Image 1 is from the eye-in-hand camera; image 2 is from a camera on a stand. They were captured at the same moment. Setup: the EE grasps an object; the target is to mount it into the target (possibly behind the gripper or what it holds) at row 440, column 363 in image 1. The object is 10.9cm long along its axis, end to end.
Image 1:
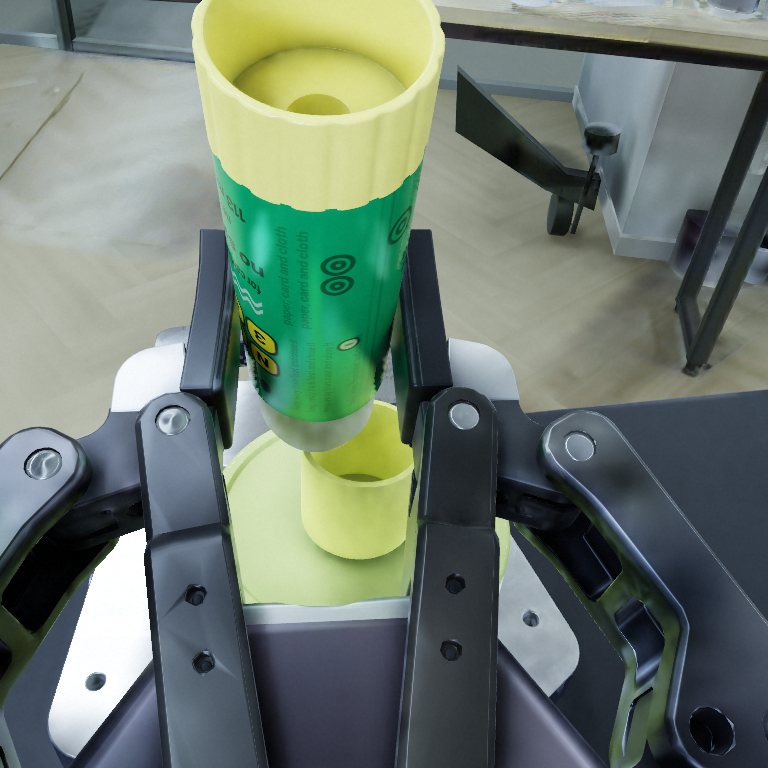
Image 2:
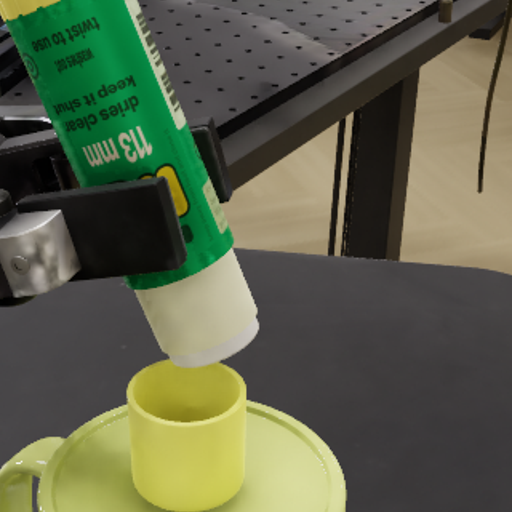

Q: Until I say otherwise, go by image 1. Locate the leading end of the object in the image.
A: (316, 405)

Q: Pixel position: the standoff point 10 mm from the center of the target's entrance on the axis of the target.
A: (366, 410)

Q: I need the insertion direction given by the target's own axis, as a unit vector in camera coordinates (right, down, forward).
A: [-0.07, 0.75, 0.66]

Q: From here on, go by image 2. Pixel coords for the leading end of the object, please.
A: (215, 343)

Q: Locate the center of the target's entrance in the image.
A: (186, 390)

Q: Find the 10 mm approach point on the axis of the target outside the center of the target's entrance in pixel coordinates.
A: (185, 357)

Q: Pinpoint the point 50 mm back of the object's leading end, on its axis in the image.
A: (140, 169)

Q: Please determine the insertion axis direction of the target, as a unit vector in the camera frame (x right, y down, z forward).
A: [0.01, 0.84, 0.55]

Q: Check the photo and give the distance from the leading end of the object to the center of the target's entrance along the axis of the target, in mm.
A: 7.9 mm

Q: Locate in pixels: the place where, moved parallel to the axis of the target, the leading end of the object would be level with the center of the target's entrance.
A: (215, 368)

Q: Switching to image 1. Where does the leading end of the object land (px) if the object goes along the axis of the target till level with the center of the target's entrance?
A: (316, 428)

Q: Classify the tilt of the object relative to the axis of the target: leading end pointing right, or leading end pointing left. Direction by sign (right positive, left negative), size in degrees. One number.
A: -1

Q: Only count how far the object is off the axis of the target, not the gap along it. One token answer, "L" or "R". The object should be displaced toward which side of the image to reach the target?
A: R

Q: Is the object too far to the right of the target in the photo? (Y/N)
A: N

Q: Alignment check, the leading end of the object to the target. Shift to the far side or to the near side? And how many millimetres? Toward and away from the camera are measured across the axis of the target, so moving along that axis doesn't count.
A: Near side, 3.2 mm

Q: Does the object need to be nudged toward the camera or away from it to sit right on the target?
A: Toward it

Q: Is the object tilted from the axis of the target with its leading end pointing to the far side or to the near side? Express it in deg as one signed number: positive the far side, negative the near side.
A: +23
